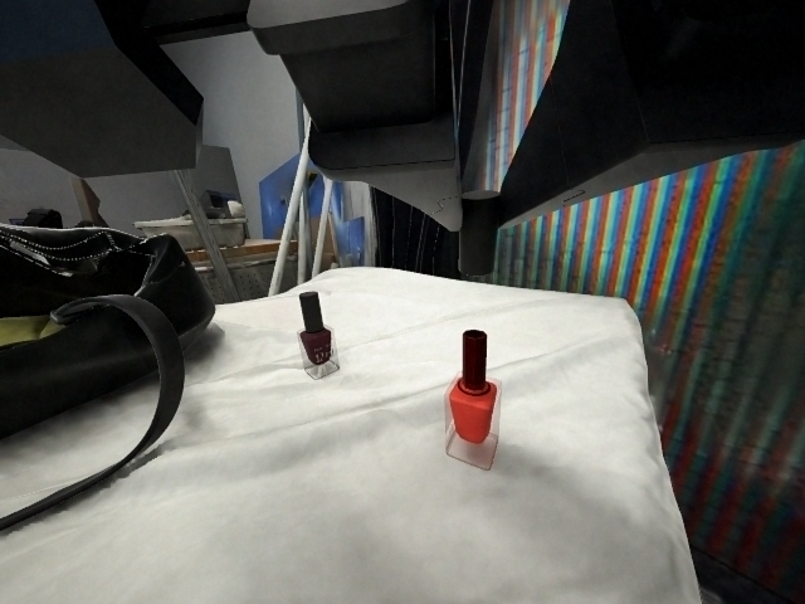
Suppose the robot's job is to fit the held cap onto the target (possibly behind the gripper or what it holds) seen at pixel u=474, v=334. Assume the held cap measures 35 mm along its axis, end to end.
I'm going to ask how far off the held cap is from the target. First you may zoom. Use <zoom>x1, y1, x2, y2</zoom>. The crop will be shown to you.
<zoom>330, 130, 580, 380</zoom>
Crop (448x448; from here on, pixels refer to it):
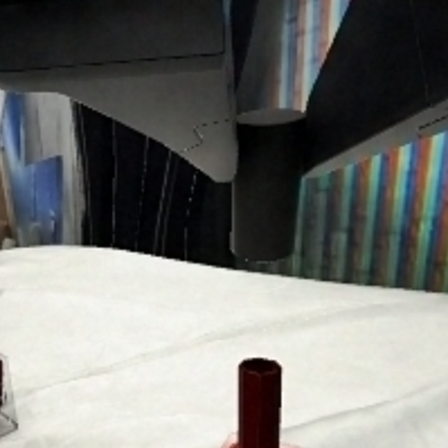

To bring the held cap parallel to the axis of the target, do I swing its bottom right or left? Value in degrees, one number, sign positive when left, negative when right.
-2

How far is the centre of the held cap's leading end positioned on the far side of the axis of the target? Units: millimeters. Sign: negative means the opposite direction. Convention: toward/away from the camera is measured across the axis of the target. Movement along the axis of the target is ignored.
0.6

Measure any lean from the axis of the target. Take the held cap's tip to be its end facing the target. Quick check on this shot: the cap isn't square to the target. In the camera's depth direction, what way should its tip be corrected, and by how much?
Toward the camera, 16°

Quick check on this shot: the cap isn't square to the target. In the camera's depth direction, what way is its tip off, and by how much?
Away from the camera, 16°
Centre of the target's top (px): (259, 366)
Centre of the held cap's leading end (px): (262, 248)
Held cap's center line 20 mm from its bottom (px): (266, 176)
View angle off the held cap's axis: 63°
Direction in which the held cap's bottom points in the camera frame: [0.11, 0.83, 0.54]
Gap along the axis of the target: 35.1 mm
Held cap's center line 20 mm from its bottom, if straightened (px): (264, 173)
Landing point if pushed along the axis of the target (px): (260, 365)
